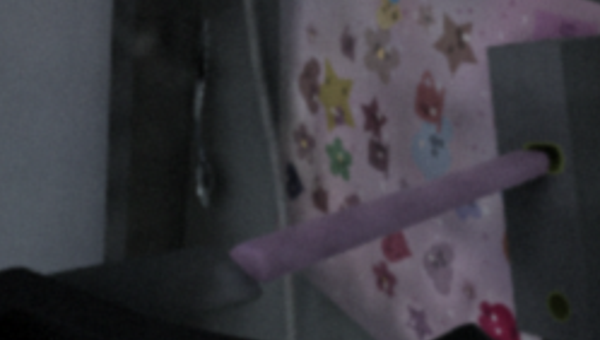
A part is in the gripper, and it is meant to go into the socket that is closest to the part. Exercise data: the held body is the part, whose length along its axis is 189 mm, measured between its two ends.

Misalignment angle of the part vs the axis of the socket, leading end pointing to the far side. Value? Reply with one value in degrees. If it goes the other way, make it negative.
+4.7

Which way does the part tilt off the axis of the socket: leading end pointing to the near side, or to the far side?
Far side

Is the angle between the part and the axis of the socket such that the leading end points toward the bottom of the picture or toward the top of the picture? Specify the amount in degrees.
Up, 1.5 degrees

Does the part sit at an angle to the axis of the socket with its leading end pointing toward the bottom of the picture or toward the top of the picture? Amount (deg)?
Up, 1.5 degrees

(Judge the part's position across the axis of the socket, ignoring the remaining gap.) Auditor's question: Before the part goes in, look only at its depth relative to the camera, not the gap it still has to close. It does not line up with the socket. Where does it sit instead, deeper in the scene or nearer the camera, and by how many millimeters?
Deeper in the scene, 1.9 mm
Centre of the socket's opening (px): (542, 157)
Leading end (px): (535, 160)
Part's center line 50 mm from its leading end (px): (427, 198)
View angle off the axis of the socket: 44.2 degrees
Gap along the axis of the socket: 1.9 mm
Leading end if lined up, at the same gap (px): (538, 159)
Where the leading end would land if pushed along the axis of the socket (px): (539, 159)
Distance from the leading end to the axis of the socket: 1.9 mm
